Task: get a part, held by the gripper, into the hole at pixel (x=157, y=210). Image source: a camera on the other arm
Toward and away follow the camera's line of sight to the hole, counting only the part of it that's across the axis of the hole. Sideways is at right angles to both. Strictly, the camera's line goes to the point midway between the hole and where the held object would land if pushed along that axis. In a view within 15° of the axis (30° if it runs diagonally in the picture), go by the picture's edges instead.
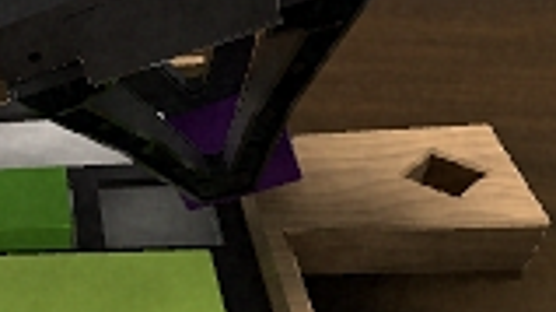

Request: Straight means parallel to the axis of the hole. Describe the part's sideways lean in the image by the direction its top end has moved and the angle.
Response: Left, 20.8°

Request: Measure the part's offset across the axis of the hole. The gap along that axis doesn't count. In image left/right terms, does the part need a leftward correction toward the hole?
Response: Yes

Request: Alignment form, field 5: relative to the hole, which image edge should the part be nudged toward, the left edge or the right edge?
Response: Left edge

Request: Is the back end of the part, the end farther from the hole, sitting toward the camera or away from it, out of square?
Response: Toward the camera
